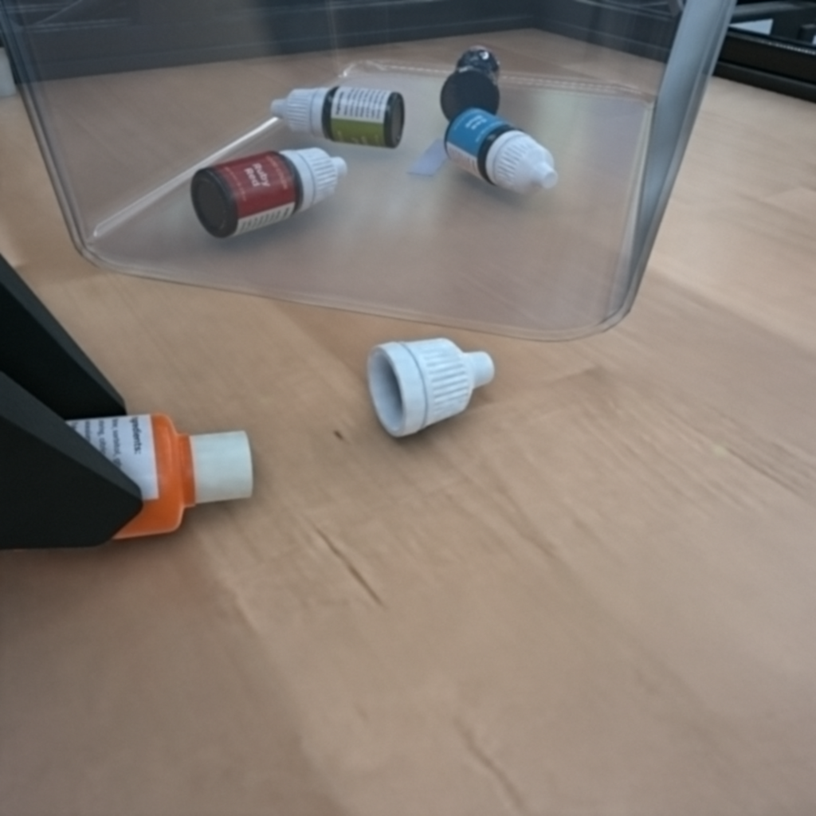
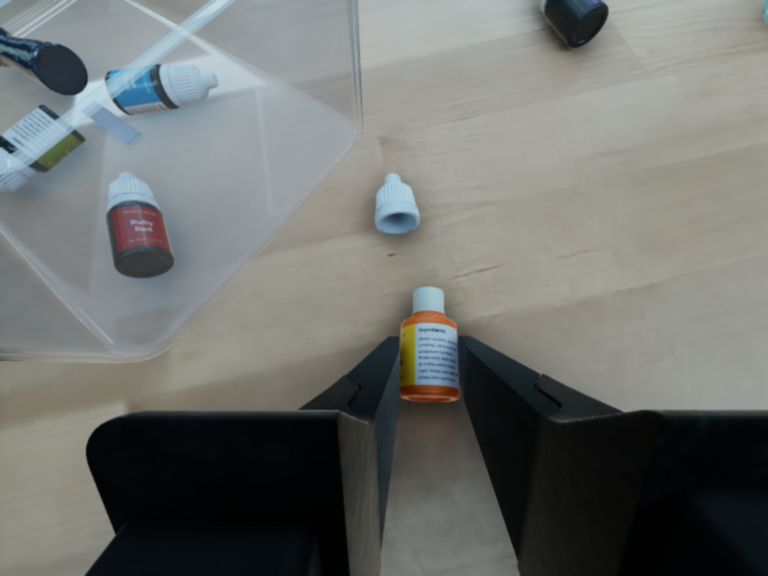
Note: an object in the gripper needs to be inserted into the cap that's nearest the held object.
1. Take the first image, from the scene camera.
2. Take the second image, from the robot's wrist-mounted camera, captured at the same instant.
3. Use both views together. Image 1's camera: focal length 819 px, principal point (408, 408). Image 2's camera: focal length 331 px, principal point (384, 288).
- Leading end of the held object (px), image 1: (246, 463)
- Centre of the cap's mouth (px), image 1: (385, 391)
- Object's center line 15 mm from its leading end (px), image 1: (151, 473)
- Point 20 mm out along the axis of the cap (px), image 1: (281, 417)
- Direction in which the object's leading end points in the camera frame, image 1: [0.94, -0.08, 0.32]
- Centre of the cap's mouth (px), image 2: (397, 223)
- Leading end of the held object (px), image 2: (428, 293)
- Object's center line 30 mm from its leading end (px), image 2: (428, 379)
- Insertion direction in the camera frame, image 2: [-0.09, -0.93, 0.35]
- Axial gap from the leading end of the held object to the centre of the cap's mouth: 28.7 mm
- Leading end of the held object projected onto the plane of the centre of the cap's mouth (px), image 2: (418, 223)
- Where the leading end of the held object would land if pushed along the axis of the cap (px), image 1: (404, 421)
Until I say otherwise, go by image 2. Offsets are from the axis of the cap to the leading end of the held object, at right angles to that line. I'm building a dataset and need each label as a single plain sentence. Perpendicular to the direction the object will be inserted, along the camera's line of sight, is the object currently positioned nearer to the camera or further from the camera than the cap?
It is positioned further from the camera.
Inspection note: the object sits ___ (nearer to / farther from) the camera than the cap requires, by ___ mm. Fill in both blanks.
Farther from, 2.1 mm
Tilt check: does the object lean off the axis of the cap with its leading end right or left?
Right
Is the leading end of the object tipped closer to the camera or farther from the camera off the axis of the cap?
Farther
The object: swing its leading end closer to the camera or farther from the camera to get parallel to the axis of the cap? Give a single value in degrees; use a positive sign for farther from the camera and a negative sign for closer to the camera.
-6
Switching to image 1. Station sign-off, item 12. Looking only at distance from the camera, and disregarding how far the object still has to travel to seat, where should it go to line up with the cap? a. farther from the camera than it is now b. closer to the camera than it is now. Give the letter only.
a
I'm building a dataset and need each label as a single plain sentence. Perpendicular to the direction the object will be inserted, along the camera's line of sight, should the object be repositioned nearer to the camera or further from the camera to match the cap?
It should be repositioned further from the camera.
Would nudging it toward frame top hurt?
No
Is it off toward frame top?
No
